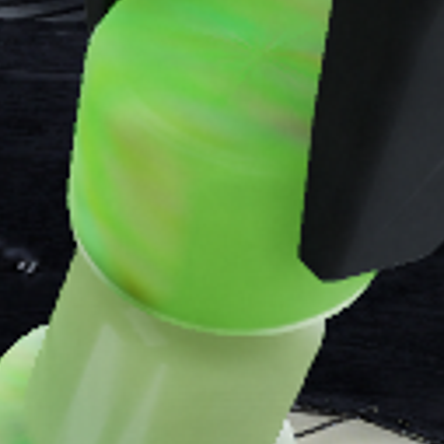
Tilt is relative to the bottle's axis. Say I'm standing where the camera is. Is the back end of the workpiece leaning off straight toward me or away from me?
Toward

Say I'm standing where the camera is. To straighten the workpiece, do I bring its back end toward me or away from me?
Away

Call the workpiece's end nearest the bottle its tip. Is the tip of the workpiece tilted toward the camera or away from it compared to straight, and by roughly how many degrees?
Away from the camera, 12.2°

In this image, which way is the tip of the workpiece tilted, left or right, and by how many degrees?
Right, 9.2 degrees

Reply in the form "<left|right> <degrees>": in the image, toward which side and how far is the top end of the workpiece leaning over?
left 9.2

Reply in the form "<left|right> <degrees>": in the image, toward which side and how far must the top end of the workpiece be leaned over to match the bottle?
right 9.2

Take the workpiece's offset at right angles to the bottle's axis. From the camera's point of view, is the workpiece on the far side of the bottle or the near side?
The far side
